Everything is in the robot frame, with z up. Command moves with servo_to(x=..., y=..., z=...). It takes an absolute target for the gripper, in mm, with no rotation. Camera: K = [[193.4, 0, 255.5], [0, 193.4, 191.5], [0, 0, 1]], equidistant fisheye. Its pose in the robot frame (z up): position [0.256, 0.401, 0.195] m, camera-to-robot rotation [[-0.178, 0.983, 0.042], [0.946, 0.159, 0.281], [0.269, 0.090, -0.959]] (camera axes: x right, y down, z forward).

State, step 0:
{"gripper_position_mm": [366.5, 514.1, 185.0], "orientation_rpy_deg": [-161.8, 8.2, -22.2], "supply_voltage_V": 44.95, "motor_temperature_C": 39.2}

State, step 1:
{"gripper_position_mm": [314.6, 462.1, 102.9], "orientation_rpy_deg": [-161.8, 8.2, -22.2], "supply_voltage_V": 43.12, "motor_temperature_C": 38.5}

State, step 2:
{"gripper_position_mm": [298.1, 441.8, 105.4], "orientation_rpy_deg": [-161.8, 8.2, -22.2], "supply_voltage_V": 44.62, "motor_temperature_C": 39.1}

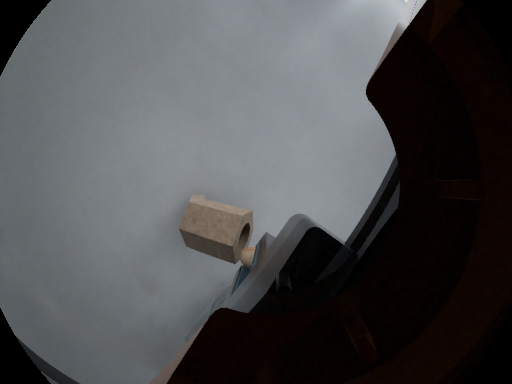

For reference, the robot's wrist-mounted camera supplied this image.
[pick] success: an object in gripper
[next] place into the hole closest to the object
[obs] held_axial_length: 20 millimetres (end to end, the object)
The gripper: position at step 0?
[366.5, 514.1, 185.0]
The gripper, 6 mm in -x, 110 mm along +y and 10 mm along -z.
servo_to(x=292.1, y=551.8, z=95.4)
